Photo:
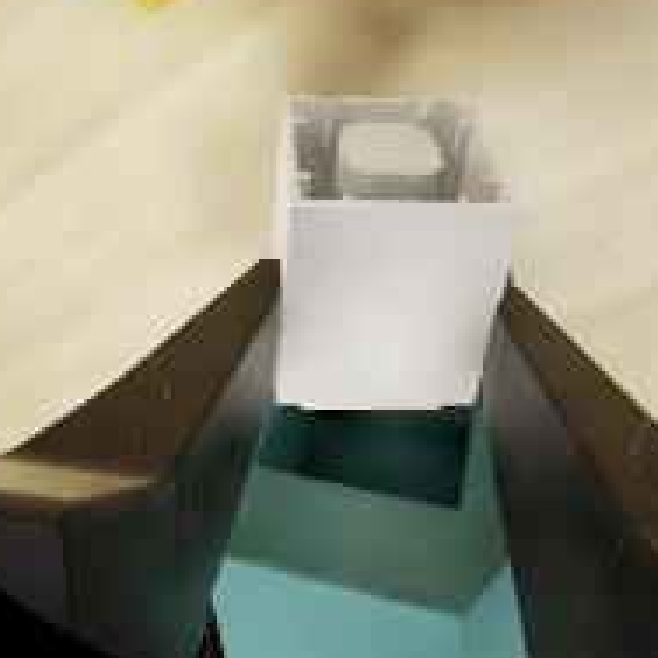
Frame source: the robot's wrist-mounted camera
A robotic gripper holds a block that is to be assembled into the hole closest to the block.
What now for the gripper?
Tilt the block's rear end 8° left and 3° to the far side, pivoting on its leading end. Turn it 20° clockwise, as seen from its rear end. Move the block 2 mm right and 2 mm to the near side. Then guide it straight in.
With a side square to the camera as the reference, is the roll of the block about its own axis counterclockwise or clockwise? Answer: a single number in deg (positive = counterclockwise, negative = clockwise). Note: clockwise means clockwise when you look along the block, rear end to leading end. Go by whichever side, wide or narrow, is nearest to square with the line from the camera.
13
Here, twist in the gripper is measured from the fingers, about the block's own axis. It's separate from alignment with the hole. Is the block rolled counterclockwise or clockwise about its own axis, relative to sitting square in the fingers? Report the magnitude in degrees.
10° counterclockwise
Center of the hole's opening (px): x=374, y=406
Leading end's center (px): x=361, y=351
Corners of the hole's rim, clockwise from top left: x=309, y=329, x=481, y=355, x=460, y=510, x=251, y=465
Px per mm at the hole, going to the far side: 4.2
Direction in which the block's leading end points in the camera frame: [-0.05, 0.86, 0.51]
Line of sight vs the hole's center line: 43°
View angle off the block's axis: 45°
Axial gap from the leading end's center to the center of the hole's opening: 11 mm
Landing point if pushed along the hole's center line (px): x=363, y=396
